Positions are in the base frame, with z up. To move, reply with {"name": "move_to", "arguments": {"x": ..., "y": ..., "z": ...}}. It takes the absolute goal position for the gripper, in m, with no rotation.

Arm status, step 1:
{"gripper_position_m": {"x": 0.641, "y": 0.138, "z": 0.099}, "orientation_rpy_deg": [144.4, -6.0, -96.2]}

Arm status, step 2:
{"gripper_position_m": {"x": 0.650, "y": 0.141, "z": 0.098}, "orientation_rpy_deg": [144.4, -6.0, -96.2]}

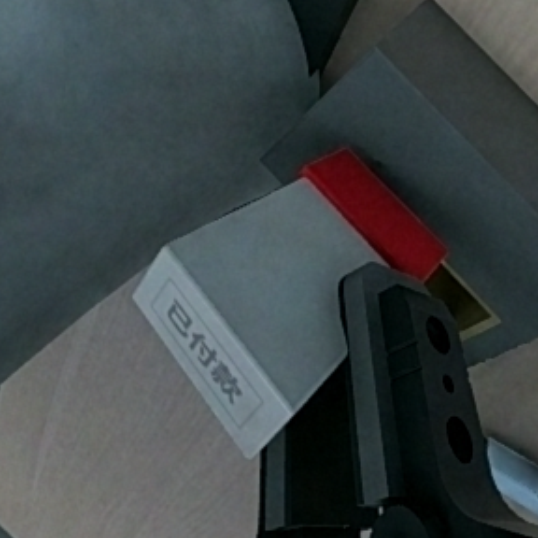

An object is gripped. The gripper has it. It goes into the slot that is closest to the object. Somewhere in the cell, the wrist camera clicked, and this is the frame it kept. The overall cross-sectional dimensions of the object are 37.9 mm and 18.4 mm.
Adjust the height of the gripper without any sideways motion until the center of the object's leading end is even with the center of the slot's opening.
{"name": "move_to", "arguments": {"x": 0.650, "y": 0.141, "z": 0.088}}
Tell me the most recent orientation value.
[144.4, -6.0, -96.2]
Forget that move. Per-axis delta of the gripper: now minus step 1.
{"x": 0.009, "y": 0.003, "z": -0.001}
